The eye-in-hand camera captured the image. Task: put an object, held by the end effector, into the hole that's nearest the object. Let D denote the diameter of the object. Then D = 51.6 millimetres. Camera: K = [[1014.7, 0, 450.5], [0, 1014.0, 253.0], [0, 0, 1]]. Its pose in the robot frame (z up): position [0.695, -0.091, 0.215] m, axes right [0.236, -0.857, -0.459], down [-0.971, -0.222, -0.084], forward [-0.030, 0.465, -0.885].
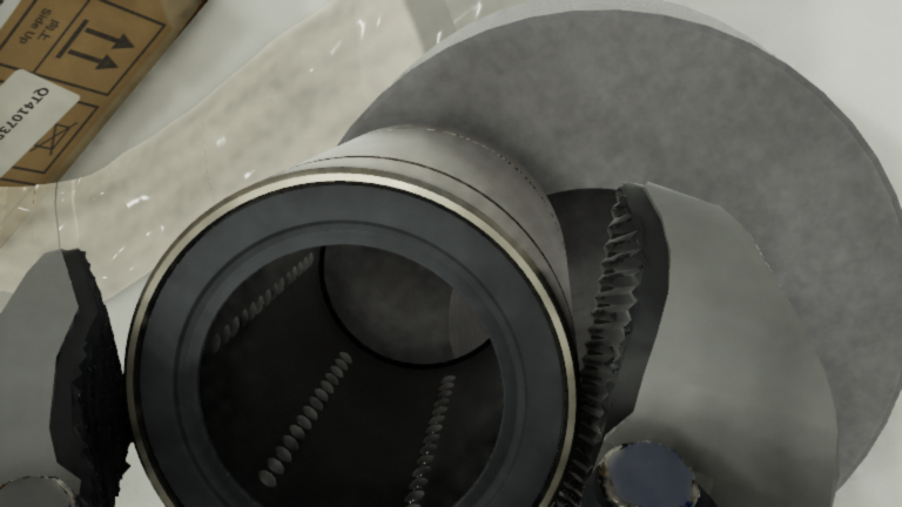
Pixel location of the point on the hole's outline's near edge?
(618, 190)
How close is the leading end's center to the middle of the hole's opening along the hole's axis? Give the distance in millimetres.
6 mm
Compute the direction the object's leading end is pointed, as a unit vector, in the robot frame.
[0.18, 0.42, -0.89]
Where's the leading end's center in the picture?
(421, 269)
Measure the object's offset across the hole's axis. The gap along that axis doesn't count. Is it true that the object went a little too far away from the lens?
No
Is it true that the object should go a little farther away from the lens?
Yes
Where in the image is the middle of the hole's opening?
(591, 327)
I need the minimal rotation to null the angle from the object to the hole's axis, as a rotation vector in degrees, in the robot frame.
[0, -7, -3]
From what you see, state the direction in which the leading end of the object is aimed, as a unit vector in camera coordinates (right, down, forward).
[0.09, -0.19, 0.98]
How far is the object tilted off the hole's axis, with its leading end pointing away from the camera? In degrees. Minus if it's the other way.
8
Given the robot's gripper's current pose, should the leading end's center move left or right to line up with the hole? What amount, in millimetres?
right, 32 mm
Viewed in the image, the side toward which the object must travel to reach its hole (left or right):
Right
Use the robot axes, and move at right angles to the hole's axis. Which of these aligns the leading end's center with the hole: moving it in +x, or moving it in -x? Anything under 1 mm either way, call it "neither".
-x
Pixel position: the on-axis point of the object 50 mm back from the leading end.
(375, 348)
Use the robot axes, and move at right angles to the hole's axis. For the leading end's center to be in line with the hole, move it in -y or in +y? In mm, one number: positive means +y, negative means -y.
-29
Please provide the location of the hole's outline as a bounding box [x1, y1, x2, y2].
[448, 188, 739, 454]
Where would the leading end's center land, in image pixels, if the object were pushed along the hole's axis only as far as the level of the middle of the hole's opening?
(425, 258)
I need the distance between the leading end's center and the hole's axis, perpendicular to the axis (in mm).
33 mm
